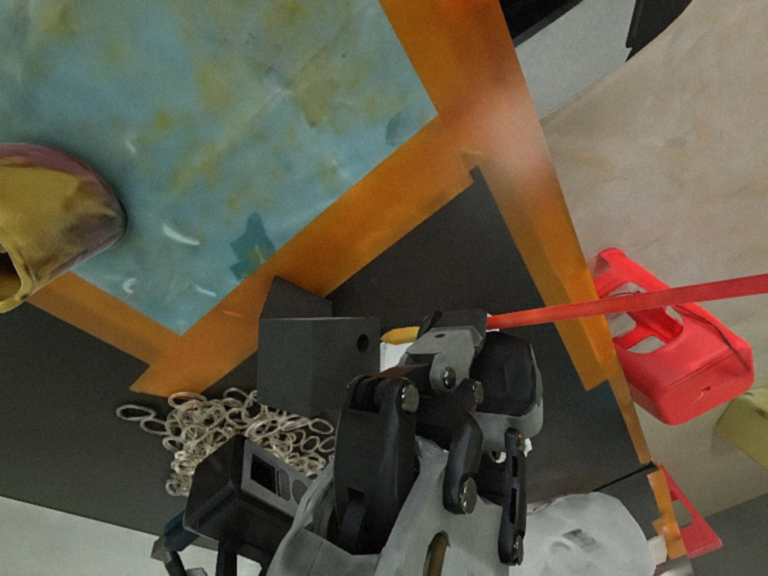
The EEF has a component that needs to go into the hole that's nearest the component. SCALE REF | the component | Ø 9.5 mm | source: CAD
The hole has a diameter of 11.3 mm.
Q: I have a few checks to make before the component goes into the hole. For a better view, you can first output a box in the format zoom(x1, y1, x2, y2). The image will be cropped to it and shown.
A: zoom(320, 290, 420, 390)
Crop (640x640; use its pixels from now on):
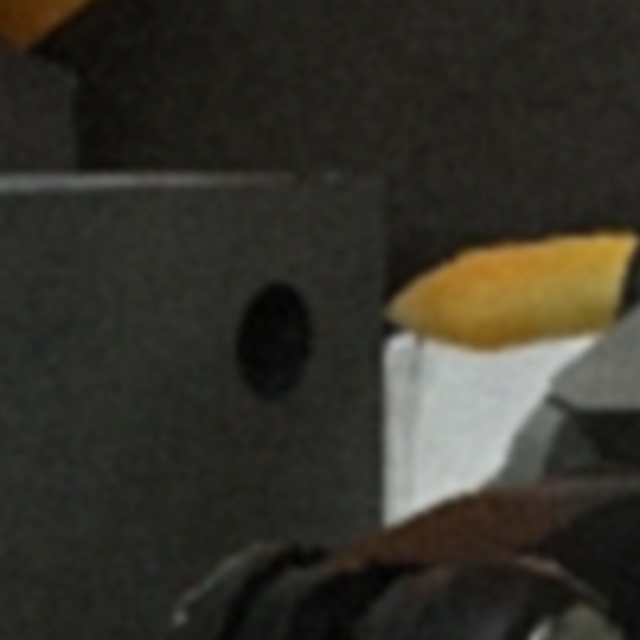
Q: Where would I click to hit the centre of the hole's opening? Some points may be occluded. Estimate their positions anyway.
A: (275, 342)
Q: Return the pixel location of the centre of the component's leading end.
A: (385, 314)
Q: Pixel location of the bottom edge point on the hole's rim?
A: (271, 404)
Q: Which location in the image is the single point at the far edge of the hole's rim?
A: (312, 344)
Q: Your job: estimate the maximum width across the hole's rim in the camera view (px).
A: 122 px
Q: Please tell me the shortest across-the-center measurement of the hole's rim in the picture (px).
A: 74 px
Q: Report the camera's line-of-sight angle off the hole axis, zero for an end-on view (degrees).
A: 51°
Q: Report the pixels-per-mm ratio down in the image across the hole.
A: 10.7
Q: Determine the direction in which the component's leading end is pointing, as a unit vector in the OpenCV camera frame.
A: [-0.79, 0.21, 0.57]
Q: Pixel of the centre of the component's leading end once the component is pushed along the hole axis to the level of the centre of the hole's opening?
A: (337, 311)
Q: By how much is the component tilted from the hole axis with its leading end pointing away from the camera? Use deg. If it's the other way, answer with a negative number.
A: 3
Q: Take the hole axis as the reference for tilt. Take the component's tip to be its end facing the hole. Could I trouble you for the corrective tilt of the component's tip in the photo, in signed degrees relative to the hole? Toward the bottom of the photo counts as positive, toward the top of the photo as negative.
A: -9°
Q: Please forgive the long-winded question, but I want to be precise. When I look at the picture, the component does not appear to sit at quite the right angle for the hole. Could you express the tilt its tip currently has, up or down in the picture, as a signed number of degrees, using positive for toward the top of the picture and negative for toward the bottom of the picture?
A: -9°
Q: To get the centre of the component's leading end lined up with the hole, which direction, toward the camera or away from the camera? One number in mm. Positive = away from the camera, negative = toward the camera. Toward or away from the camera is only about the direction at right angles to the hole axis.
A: -9.4
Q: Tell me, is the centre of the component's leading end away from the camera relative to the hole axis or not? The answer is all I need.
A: Yes
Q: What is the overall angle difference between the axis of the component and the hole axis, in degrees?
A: 9°
